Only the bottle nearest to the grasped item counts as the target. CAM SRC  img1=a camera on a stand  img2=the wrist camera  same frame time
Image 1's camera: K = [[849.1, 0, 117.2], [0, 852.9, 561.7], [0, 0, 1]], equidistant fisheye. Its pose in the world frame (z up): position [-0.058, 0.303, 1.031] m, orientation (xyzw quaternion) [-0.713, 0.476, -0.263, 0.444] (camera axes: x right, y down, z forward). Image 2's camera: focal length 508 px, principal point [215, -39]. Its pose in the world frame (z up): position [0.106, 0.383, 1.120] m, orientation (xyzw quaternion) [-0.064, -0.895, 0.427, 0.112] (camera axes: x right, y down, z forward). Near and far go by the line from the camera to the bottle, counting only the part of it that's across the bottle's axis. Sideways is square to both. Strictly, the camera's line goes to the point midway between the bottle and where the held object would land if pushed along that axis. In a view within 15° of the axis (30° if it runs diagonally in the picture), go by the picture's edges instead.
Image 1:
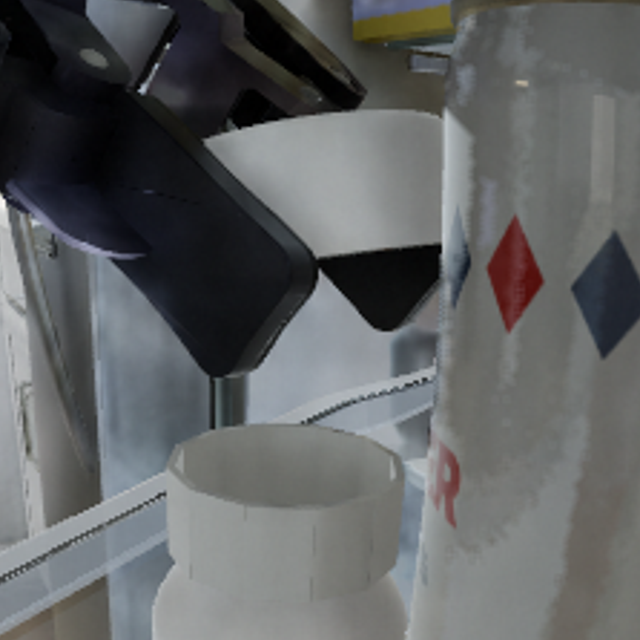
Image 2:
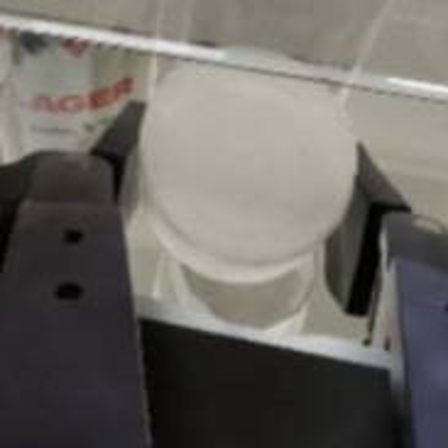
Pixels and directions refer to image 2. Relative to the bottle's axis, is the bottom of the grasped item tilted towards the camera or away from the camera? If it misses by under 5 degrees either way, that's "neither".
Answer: away
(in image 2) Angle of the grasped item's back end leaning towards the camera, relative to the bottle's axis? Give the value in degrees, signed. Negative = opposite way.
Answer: 12.7
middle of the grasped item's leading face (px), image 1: [326, 256]
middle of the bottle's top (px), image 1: [286, 459]
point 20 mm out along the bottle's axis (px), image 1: [289, 335]
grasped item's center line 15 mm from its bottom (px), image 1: [309, 161]
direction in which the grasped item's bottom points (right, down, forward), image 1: [0.19, 0.94, 0.30]
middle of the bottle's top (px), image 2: [248, 242]
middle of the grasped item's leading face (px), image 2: [238, 169]
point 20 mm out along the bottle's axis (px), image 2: [264, 206]
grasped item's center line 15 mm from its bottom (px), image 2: [247, 146]
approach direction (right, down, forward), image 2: [-0.15, 0.78, 0.61]
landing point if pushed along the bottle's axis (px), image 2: [217, 231]
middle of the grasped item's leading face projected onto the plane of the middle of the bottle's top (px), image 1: [320, 447]
